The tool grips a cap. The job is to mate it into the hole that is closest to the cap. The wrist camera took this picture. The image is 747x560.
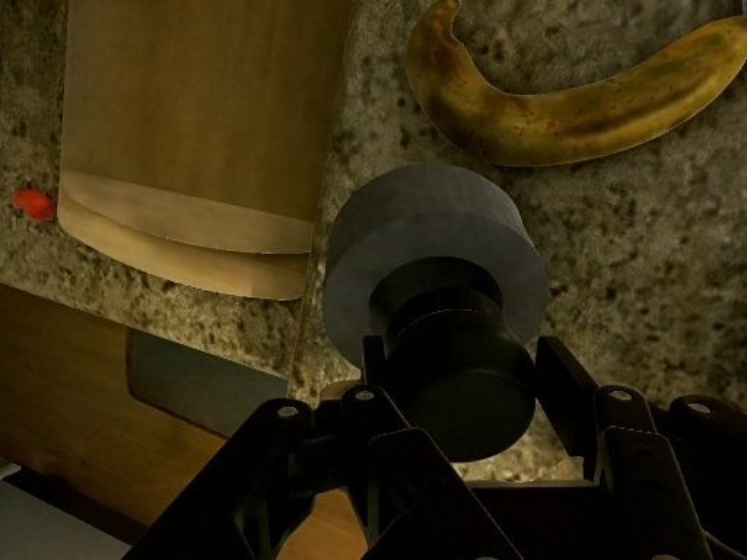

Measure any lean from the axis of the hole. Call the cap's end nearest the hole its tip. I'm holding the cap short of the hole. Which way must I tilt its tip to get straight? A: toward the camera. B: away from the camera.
A
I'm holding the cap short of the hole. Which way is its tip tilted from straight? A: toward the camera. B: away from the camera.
B
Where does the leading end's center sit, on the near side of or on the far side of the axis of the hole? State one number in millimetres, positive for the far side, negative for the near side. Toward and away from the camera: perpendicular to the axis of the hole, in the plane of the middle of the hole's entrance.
-0.4
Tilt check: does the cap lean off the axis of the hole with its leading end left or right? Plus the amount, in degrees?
1.4 deg left
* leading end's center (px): [446, 338]
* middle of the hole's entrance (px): [434, 312]
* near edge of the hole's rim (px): [423, 257]
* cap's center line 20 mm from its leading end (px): [454, 372]
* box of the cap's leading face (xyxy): [385, 286, 507, 383]
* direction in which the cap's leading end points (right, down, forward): [-0.02, -0.50, 0.86]
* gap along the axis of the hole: 16.9 mm
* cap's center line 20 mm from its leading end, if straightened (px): [453, 377]
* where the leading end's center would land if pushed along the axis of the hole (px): [440, 310]
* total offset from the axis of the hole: 2.6 mm
